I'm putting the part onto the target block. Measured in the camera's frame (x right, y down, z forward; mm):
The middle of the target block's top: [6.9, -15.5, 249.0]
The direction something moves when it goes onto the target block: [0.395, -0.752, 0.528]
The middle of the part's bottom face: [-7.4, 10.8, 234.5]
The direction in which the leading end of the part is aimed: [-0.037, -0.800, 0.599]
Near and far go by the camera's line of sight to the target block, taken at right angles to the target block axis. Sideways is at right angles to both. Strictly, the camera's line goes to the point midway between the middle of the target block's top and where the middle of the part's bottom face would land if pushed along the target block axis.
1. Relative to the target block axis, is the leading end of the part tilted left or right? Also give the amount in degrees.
left, 24°
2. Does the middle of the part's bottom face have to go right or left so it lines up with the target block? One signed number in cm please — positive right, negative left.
+0.04
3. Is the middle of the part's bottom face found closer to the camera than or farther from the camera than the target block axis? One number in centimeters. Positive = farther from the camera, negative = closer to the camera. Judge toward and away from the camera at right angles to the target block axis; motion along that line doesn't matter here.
+0.34
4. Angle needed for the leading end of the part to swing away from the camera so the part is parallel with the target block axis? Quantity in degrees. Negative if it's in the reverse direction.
-9
